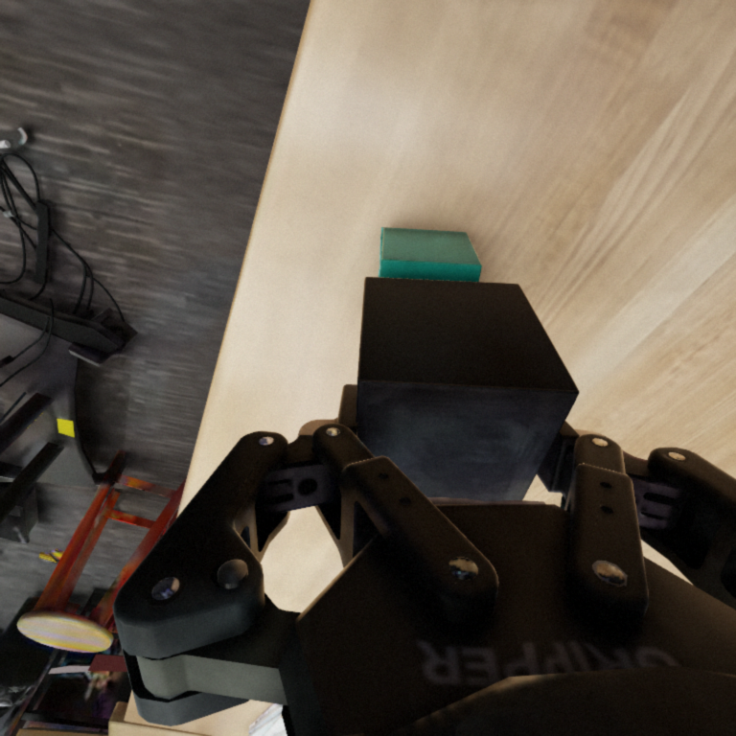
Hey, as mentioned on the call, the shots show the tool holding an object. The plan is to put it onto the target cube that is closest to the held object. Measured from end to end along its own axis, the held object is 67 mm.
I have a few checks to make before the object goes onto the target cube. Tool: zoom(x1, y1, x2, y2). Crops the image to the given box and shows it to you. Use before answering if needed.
zoom(260, 170, 590, 500)
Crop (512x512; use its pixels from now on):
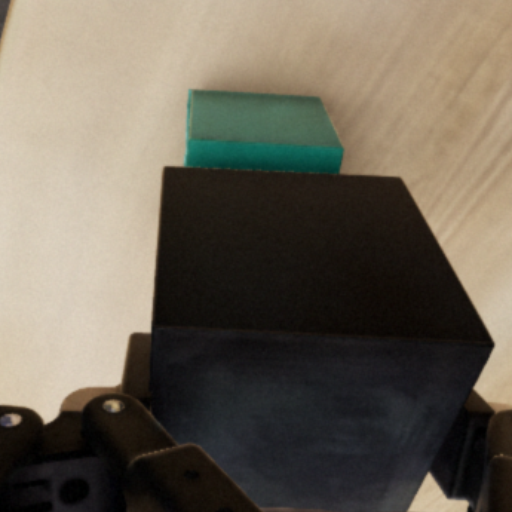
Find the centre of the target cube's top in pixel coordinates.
(256, 215)
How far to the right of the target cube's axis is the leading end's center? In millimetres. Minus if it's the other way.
+0.5
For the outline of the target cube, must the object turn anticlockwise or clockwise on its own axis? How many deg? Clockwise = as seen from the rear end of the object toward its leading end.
anticlockwise, 0.1°
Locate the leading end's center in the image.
(264, 267)
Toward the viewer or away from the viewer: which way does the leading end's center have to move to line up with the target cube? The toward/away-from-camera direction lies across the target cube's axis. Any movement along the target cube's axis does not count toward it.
toward
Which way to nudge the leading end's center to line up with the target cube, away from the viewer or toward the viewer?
toward
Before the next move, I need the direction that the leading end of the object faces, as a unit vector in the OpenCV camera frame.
[0.03, -0.64, 0.77]
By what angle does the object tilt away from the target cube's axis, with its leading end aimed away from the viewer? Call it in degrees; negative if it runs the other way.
-3.5
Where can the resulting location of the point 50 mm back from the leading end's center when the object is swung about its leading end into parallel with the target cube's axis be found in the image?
(280, 379)
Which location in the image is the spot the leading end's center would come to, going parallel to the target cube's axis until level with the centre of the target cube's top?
(263, 257)
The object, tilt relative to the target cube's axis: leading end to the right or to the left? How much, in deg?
left, 0.9°
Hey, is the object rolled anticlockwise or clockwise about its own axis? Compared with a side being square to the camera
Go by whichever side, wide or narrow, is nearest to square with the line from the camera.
clockwise
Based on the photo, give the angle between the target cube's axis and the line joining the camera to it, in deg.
28.5°
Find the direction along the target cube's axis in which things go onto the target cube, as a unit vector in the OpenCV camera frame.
[0.05, -0.60, 0.80]
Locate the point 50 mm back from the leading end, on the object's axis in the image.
(284, 387)
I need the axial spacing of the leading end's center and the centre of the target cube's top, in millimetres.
5.8 mm
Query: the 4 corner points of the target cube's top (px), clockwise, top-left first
(187, 137), (346, 147), (316, 282), (179, 274)
